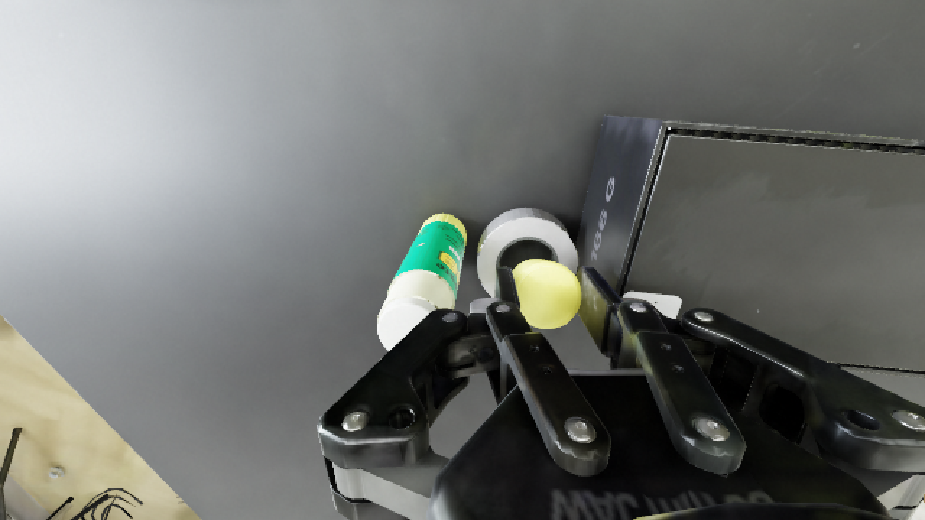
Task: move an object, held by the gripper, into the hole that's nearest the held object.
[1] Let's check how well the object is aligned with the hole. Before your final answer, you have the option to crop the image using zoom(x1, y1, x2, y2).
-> zoom(440, 190, 590, 340)
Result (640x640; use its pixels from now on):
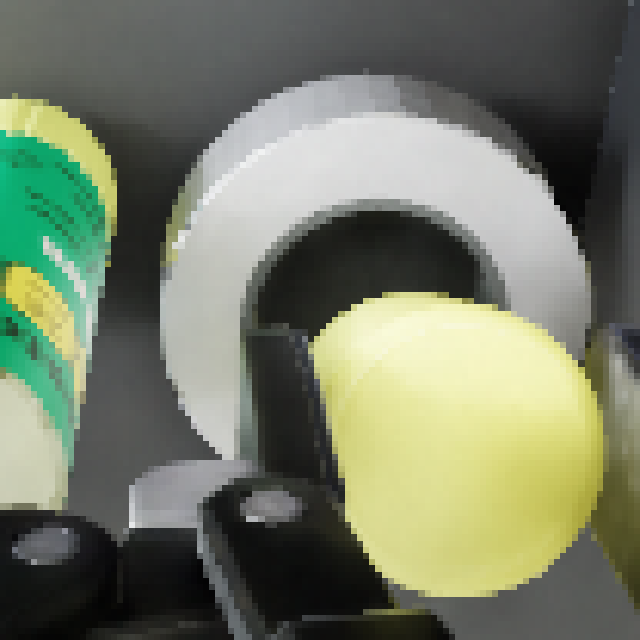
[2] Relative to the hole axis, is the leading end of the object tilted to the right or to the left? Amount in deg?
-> 8 degrees left
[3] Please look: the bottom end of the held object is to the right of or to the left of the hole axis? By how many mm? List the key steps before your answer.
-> Leading end at x=412, y=420, hole at x=373, y=324
Gap along the axis ≈ 30.2 mm
Pushed straight in, it lands at x=387, y=319
Its miss has a component of 14.6 px to the right
Scale that way ≈ 7.26 px/mm
Offset = 14.6 / 7.26 = 2.0 mm
Answer: 2.0 mm right
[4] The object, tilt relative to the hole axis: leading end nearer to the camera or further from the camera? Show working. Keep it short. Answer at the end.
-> Leading end at x=412, y=420
20 mm back along its center line: x=444, y=441
If it were straight, that would be at x=433, y=505
The difference has a component of 54.1 px nearer to the camera
At about 8.03 px/mm, that's 54.1 / 8.03 = 6.7 mm
Its rear end leans asin(6.7 / 20) = 20° that way, so its leading end points further from the camera
Answer: further
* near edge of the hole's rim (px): x=347, y=214
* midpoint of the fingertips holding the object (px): x=440, y=408
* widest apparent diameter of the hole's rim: 244 px
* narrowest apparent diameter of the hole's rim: 219 px
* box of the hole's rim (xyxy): [253, 211, 496, 431]
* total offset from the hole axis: 2.0 mm
